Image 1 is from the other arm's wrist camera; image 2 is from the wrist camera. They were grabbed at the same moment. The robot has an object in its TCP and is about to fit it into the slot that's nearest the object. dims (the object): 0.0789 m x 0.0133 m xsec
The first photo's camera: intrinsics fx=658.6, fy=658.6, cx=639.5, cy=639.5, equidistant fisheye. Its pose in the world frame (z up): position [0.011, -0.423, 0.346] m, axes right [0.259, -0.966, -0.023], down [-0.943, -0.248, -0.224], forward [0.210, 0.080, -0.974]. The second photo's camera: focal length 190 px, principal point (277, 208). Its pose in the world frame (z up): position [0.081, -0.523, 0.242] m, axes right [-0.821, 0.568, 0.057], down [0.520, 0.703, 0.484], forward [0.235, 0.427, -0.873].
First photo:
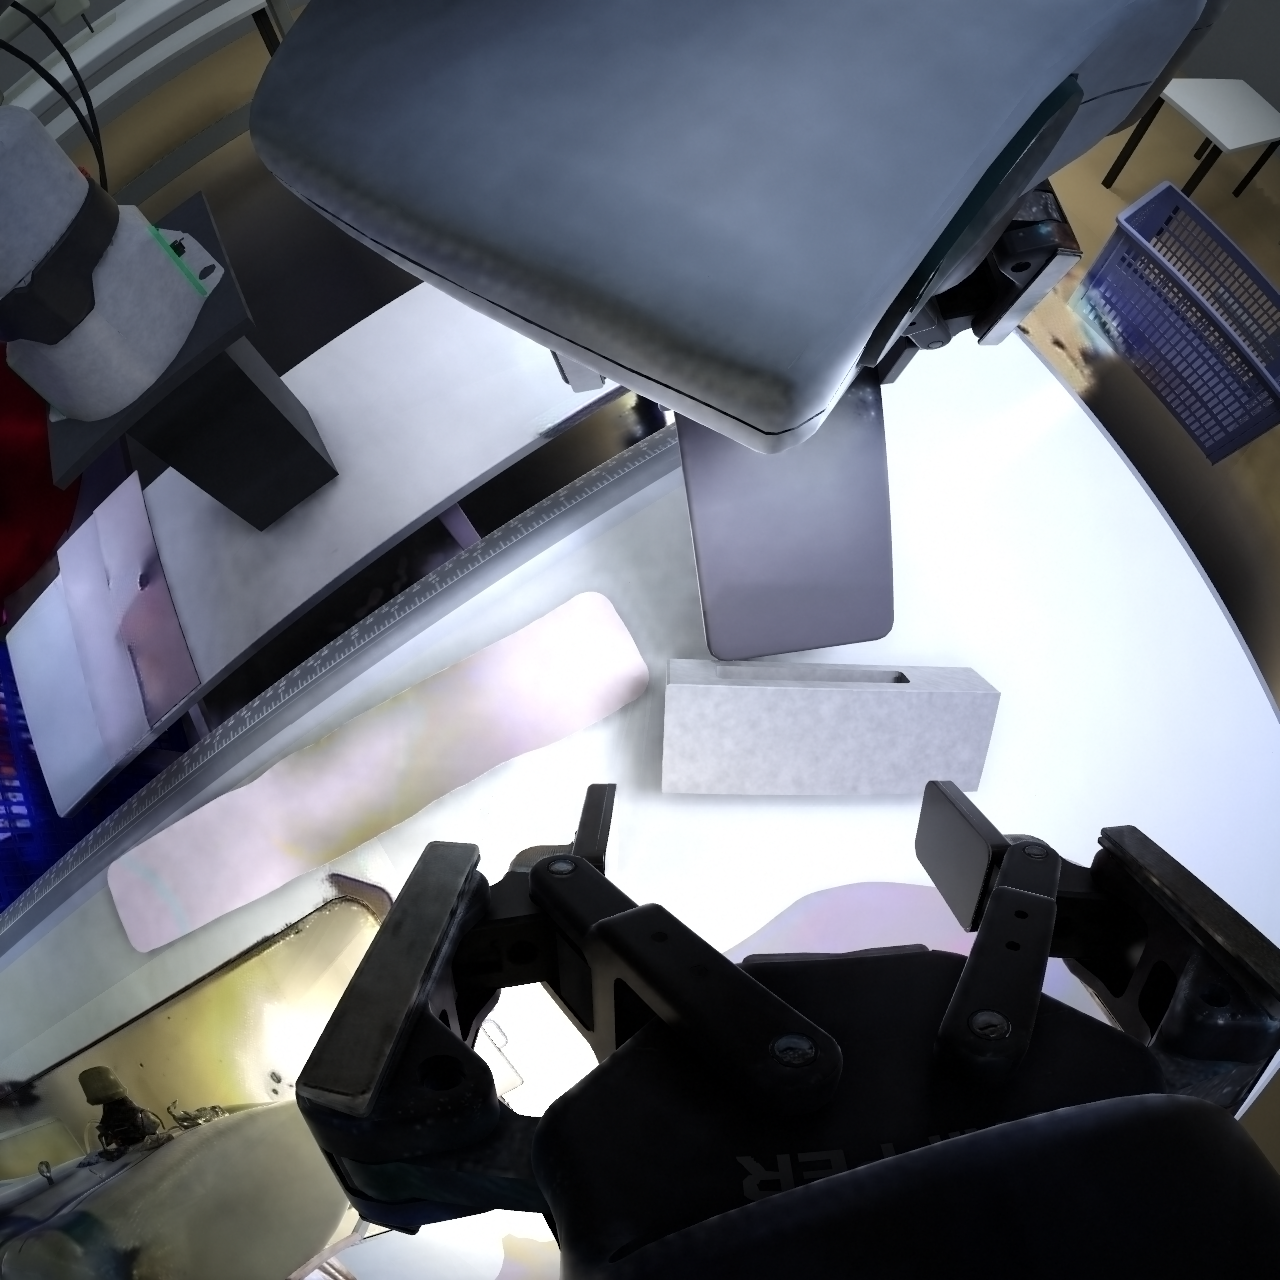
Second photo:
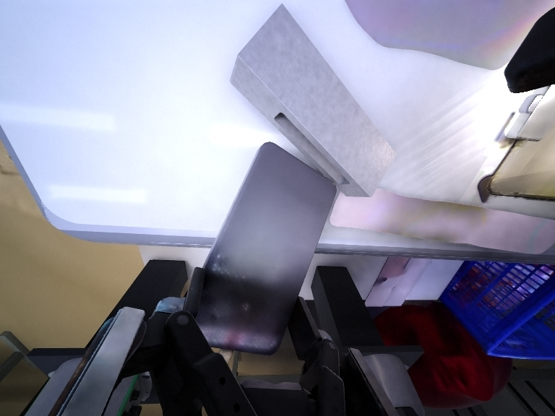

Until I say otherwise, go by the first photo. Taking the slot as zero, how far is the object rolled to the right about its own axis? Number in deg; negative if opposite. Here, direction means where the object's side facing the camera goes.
+1
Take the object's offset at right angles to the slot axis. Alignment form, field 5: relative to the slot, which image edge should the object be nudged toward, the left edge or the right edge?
Right edge
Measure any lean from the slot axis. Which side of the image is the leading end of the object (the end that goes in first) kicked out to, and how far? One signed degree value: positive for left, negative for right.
-9°
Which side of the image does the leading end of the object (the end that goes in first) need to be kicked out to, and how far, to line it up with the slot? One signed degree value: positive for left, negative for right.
9°
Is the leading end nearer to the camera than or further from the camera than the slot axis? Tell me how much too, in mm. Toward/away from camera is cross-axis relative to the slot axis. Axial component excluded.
further, 14 mm
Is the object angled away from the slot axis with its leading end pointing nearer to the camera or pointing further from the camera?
further
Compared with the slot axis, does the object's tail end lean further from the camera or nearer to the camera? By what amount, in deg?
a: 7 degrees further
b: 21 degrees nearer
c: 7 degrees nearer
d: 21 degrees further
c
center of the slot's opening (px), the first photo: (814, 674)
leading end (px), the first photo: (801, 646)
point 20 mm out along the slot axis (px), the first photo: (819, 626)
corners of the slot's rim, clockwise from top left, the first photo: (713, 665), (900, 670), (912, 683), (716, 678)
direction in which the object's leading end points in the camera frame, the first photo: [0.15, 0.92, 0.37]
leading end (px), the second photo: (302, 164)
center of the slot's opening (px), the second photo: (314, 153)
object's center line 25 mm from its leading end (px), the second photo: (291, 190)
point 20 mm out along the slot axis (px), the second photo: (300, 173)
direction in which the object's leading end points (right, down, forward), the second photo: [0.38, -0.91, 0.17]
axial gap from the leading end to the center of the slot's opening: 7 mm
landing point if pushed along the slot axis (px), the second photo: (306, 158)
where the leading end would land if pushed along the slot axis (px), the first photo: (800, 662)
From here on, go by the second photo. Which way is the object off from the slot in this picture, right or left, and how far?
Left, 3 mm
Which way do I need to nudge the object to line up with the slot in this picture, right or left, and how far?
Right, 3 mm
